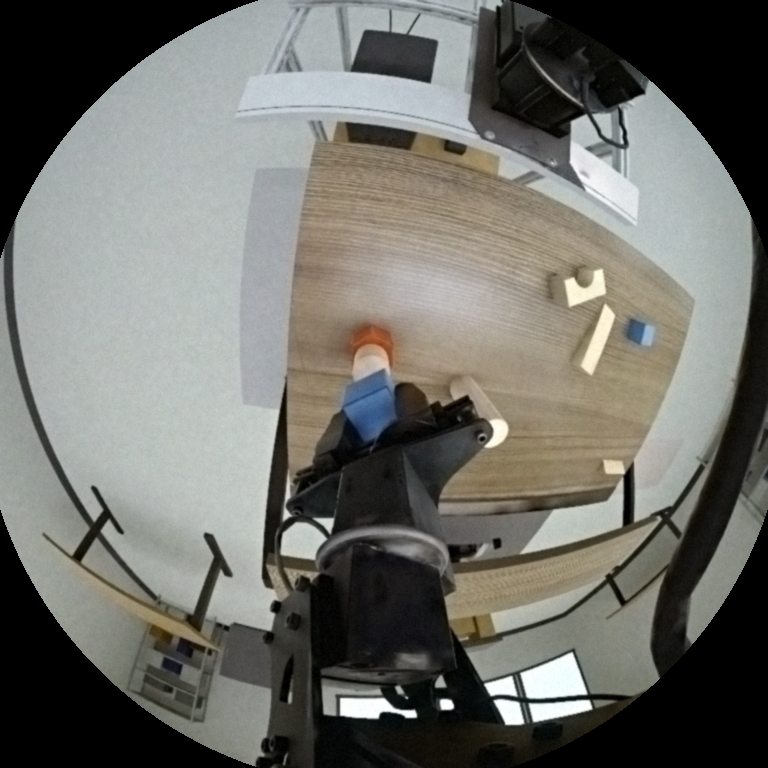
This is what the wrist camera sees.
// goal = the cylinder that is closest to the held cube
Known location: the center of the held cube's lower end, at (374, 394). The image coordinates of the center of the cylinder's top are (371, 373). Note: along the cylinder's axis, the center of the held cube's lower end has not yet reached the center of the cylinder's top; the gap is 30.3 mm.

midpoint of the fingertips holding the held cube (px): (379, 411)
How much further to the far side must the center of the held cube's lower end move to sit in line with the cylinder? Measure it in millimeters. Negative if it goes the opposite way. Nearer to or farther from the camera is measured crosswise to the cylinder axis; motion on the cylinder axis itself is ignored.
-2.7
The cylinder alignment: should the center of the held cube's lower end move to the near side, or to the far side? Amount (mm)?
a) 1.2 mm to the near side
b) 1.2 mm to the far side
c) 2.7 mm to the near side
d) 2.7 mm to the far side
c
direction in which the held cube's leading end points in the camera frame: [-0.05, -0.40, 0.92]
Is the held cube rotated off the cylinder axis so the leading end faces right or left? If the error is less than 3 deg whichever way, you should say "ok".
ok
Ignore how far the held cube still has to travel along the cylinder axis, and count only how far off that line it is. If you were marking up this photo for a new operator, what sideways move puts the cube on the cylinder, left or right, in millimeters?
Left, 1.6 mm
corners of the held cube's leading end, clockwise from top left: (344, 386), (384, 367), (403, 401), (364, 419)
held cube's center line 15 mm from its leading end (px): (374, 404)
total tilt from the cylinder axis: 1 deg
